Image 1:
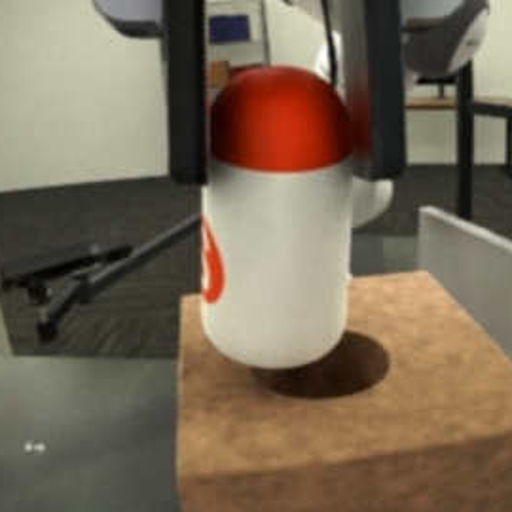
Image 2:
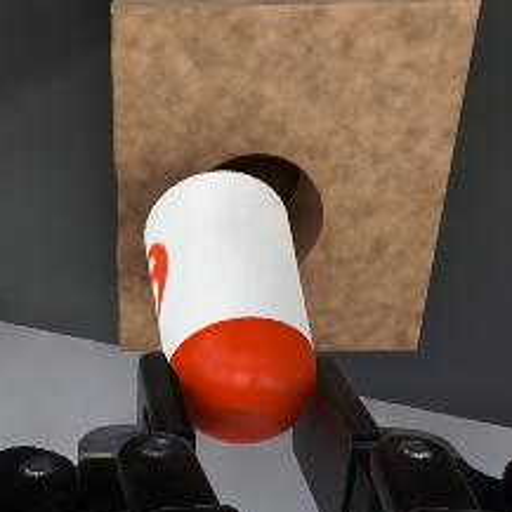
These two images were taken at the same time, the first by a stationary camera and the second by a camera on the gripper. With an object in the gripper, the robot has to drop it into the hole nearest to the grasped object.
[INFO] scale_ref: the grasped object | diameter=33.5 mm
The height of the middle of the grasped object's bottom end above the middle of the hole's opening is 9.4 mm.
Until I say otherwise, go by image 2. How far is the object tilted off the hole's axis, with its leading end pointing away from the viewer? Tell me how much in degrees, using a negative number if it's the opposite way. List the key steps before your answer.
If it were straight, the object would be seen about 23° from end-on
It's seen about 38° from end-on
Its tail end leans 38 - 23 = 15° away from the viewer, so its leading end points toward the viewer
So: -15
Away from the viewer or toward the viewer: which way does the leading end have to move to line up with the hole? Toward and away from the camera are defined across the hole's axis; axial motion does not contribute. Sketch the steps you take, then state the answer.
Image 2: leading end at (214, 225), hole at (252, 221)
Image 1: leading end at (273, 324), hole at (319, 360)
Let g be the gap along the axis, d the offset away from image 2's camera, and s the offset to the right in image 2
s ≈ -9.1 mm
In image 2 it looks -1.7 mm out along the axis: 0.4 g + 0.92 d + 0.05 s = -1.7
In image 1 it looks 8.8 mm out along the axis: 0.87 g - 0.45 d + 0.21 s = 8.8
Solving: g = 9.5 mm, d = -5.5 mm
So: Away
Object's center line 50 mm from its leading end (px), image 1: (278, 123)
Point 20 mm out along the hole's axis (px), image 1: (316, 282)
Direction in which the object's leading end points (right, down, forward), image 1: [0.03, 0.77, 0.64]
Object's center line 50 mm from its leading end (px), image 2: (243, 383)
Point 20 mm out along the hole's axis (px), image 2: (262, 255)
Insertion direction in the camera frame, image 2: [0.04, -0.51, 0.86]
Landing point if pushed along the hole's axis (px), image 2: (211, 210)
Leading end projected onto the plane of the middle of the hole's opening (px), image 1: (275, 359)
